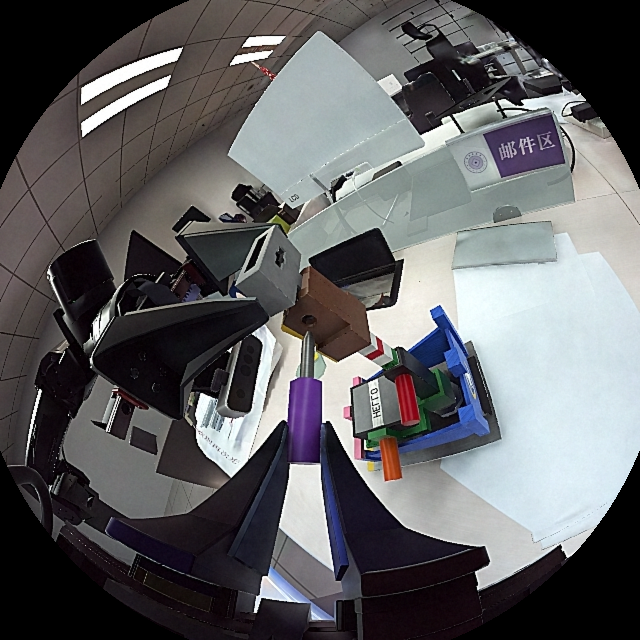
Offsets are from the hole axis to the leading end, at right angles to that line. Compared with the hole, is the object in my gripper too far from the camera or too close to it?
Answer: It's too far from the camera.
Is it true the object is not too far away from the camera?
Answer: No
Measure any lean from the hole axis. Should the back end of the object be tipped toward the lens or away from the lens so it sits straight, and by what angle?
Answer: Toward the lens, 4°
